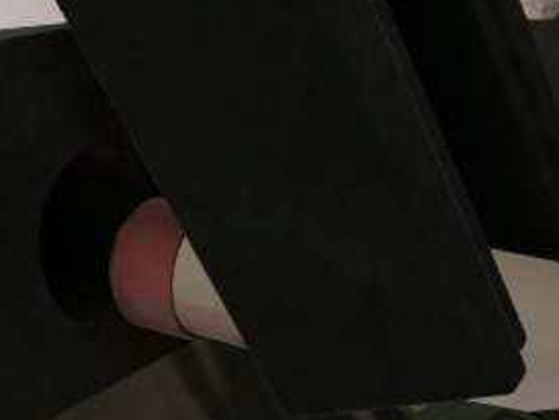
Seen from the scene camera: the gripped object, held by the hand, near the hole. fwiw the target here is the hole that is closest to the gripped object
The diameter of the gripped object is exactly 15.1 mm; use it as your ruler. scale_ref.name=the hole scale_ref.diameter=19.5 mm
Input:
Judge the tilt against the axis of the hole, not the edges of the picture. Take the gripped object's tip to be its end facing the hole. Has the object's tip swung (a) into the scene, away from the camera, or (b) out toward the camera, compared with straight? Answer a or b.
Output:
b
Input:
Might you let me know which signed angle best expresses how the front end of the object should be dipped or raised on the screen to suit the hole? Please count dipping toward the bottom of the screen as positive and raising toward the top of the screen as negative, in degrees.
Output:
+5°
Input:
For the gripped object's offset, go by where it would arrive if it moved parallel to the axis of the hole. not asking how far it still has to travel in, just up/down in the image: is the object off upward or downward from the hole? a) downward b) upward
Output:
a
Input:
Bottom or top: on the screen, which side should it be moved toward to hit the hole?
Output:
top
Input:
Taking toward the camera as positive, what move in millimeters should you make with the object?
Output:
6.3 mm
